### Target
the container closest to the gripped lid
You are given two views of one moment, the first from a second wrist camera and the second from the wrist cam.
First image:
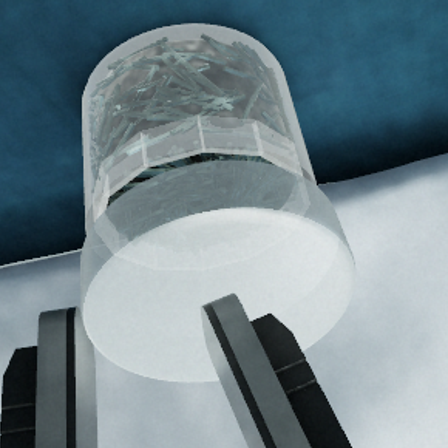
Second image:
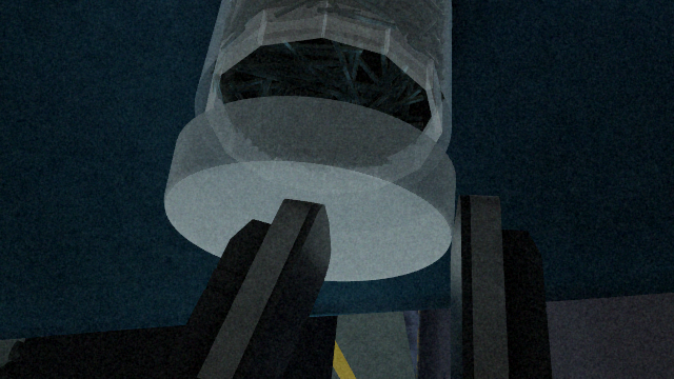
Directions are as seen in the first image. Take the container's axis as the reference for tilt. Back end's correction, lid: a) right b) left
b

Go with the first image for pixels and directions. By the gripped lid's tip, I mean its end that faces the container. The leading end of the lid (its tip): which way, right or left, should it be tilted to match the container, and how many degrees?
Right, 2°

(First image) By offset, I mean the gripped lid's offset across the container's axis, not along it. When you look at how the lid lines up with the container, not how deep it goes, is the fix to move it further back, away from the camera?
Yes

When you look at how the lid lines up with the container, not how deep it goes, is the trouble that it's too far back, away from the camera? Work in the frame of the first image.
No

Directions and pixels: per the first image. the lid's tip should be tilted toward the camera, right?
yes

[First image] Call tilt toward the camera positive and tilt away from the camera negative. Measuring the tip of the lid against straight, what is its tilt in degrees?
-10°
